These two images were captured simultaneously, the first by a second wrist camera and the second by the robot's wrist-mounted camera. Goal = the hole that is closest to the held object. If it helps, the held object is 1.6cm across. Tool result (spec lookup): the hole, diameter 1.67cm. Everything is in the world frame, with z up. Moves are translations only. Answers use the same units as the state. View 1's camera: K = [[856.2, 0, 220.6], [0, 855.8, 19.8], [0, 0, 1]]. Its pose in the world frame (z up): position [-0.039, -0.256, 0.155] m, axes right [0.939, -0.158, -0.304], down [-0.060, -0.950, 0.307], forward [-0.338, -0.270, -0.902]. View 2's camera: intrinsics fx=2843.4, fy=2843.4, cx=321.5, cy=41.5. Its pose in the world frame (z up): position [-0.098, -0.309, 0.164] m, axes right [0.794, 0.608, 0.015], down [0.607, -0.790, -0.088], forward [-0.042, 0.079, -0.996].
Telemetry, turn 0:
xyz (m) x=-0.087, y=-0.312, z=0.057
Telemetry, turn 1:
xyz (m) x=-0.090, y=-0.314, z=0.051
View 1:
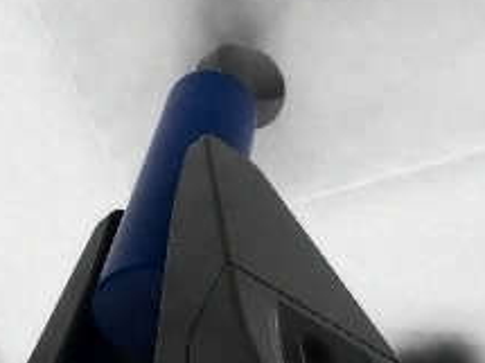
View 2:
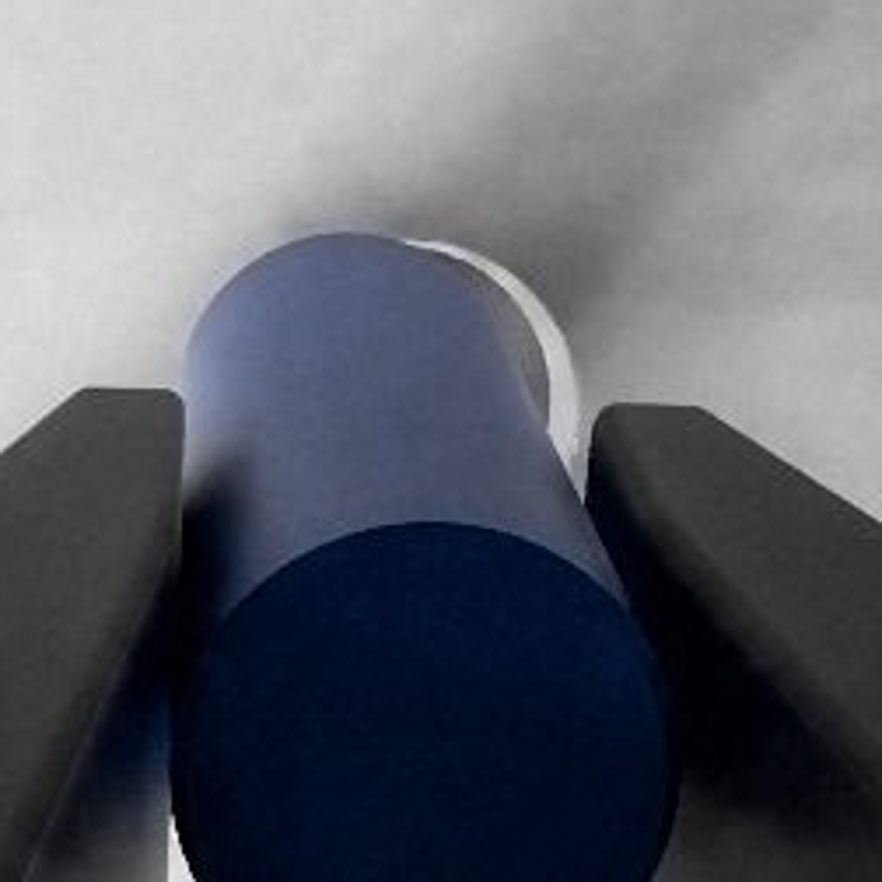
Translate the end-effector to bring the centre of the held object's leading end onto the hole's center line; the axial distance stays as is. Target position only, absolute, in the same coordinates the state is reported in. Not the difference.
x=-0.087, y=-0.313, z=0.051
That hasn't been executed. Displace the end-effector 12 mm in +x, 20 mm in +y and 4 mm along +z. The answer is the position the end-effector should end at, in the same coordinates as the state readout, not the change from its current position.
x=-0.078, y=-0.294, z=0.055
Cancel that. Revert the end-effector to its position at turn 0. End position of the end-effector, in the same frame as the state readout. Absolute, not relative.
x=-0.087, y=-0.312, z=0.057
